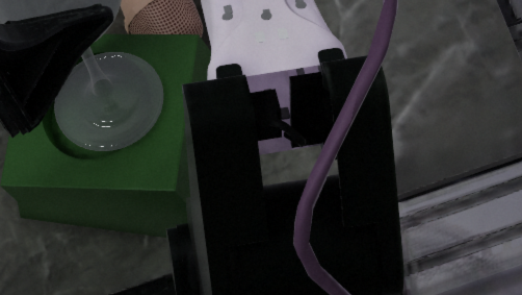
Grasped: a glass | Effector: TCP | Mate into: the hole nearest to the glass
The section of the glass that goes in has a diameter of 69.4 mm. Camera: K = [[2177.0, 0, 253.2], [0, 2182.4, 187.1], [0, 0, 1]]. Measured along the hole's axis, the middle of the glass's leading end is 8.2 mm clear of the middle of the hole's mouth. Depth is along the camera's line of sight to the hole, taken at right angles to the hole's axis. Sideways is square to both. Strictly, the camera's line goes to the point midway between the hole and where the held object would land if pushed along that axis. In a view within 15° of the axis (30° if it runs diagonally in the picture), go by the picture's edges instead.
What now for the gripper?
Swing the glass's tail end 9° left, pivoting on its leading end. Shift the glass 7.5 mm left and 10.1 mm farther from the camera. Then push it straight in.
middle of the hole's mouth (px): (95, 105)
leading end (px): (109, 103)
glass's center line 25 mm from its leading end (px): (100, 83)
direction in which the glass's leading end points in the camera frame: [0.17, 0.45, 0.88]
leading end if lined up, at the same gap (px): (91, 100)
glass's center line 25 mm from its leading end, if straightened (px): (96, 87)
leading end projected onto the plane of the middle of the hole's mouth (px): (114, 108)
